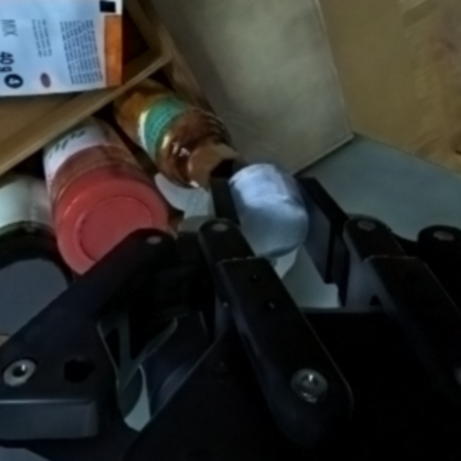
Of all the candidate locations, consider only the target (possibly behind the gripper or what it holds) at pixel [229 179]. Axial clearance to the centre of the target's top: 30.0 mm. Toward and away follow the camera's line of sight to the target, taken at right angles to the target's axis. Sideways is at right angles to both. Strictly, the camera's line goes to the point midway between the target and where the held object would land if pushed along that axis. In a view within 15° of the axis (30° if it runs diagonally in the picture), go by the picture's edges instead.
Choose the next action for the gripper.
Tilt the grasped cap's rear end 19.4° toward the top of the picture and 9.4° to the far side, pivoting on its leading end. Move the grasped cap 3 mm toward the bottom of the picture and 5 mm to the far side. Then push it straight on.

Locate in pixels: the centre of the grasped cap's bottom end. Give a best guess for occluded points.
[260, 196]

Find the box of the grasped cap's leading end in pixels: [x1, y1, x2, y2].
[222, 163, 298, 227]

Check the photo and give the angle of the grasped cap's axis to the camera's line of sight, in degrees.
35.2°

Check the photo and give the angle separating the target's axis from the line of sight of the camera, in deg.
35.3°

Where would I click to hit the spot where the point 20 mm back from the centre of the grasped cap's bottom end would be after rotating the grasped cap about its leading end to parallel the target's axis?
[290, 220]
